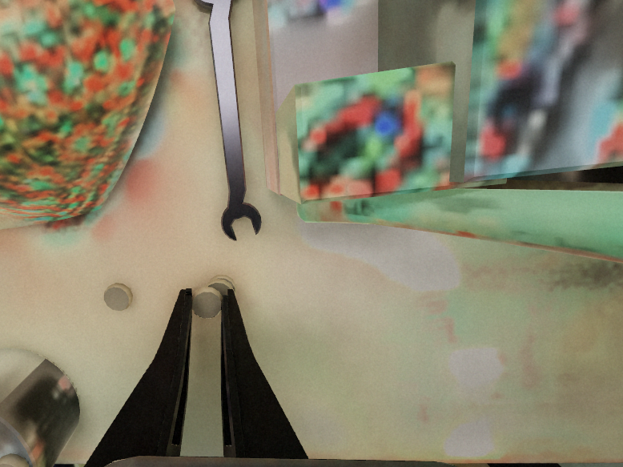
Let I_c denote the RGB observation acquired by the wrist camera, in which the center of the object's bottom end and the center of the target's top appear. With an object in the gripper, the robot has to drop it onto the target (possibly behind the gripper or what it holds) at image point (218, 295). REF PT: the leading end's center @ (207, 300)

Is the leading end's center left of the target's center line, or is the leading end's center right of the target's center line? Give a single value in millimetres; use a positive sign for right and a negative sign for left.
-5.1
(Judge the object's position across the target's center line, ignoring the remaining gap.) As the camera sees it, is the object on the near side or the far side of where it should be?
the far side
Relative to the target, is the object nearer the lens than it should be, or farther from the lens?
Farther
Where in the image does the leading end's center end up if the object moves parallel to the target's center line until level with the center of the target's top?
(207, 298)
